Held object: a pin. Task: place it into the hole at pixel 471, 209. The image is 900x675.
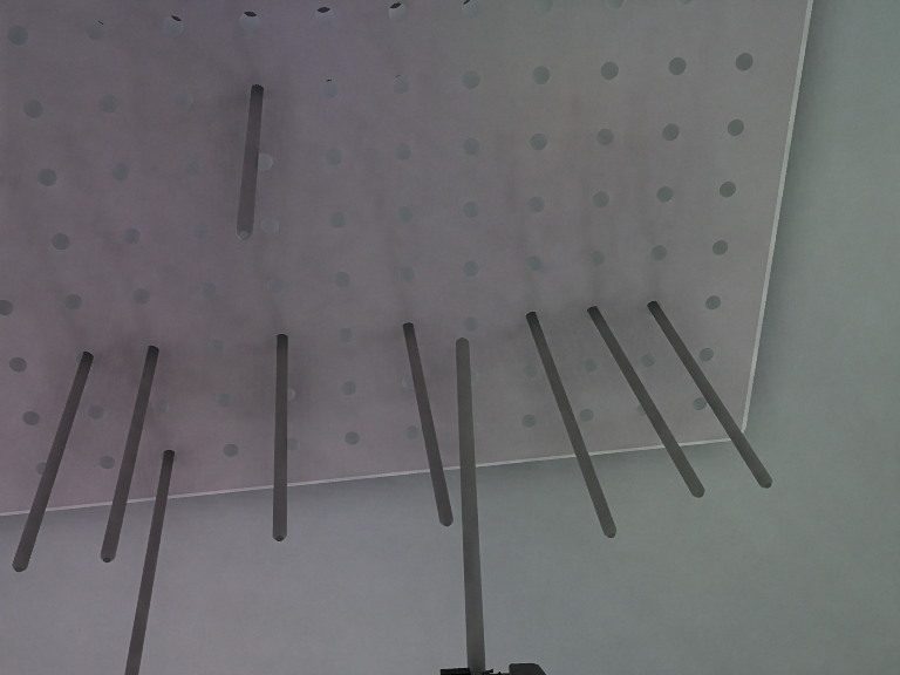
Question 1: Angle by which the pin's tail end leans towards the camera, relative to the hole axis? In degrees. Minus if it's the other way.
-10.7
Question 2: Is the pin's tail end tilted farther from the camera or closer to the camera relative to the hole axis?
Farther
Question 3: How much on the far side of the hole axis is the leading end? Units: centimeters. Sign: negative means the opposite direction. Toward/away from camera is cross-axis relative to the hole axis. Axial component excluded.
0.15
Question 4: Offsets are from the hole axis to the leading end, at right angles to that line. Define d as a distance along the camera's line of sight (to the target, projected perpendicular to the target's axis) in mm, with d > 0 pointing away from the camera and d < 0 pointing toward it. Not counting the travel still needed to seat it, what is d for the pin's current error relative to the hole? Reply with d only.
1.5
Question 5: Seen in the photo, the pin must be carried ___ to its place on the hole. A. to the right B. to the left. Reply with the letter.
A
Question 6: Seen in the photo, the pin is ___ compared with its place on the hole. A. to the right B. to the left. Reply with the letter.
B
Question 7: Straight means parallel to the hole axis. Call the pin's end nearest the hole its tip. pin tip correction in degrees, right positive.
-9.7
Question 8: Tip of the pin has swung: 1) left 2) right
2
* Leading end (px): (462, 339)
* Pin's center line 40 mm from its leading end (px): (474, 624)
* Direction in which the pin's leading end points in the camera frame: [-0.02, -0.68, 0.74]
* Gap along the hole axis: 3.27 cm
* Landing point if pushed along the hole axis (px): (431, 232)
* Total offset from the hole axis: 0.69 cm
